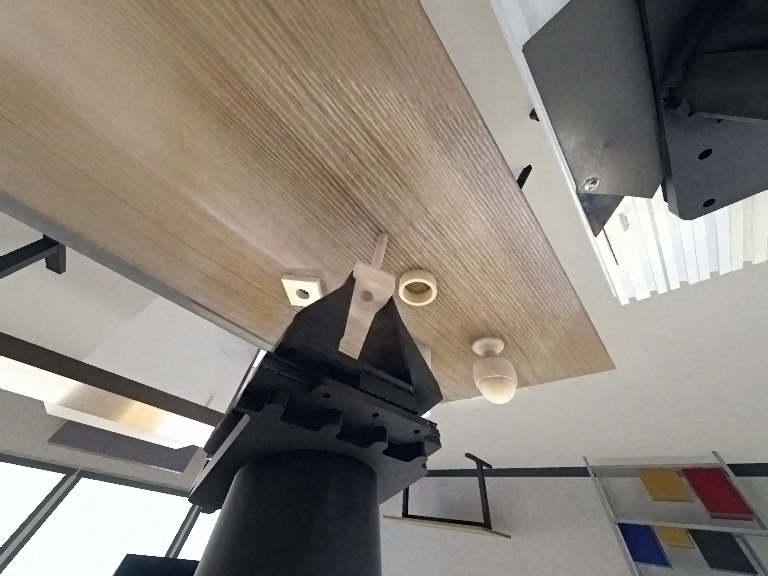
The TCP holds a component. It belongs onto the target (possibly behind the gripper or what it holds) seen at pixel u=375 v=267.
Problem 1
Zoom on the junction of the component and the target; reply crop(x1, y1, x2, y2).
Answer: crop(320, 230, 420, 330)
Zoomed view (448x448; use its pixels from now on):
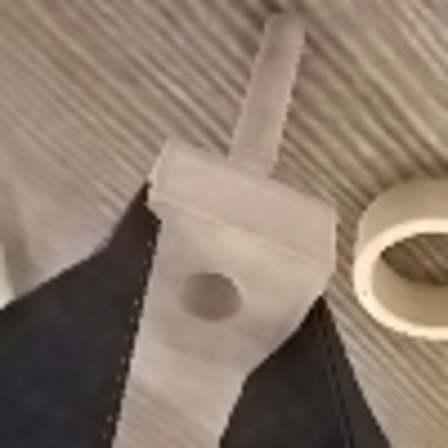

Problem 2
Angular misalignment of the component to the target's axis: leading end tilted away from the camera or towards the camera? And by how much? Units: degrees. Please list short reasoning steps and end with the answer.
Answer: If it were straight, the component would be seen about 43° from end-on
It's seen about 40° from end-on
Its rear end leans 43 - 40 = 3° towards the camera, so its leading end points away from the camera
Answer: Away, 3°

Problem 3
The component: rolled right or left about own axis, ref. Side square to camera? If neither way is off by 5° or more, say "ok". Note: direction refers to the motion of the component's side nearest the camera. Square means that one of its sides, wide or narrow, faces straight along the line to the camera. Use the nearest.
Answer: Right

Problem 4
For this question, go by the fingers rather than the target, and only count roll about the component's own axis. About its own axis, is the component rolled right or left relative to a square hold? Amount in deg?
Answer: Left, 12°

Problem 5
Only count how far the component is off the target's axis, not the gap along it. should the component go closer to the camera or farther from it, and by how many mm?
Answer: farther from the camera, 2.8 mm

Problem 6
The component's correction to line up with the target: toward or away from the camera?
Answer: Away

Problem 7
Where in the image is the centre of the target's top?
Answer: (248, 169)

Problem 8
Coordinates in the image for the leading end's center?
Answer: (222, 233)

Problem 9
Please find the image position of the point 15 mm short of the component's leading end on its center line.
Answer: (210, 294)

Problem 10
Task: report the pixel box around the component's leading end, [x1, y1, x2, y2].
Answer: [109, 133, 342, 320]

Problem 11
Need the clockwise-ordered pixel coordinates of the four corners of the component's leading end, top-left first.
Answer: (169, 133), (342, 207), (269, 320), (109, 258)

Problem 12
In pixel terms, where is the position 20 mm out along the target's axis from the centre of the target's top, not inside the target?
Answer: (230, 241)

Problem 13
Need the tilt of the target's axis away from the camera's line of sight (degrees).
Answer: 39°

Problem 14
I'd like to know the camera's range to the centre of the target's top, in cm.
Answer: 19.0 cm

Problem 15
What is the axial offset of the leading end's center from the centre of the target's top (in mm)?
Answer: 21.7 mm

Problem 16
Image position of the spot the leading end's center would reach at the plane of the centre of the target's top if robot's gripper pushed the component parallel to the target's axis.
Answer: (243, 155)

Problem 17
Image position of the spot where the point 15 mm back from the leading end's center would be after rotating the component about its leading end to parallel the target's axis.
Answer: (206, 297)

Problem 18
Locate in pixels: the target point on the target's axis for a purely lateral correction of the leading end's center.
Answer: (228, 248)
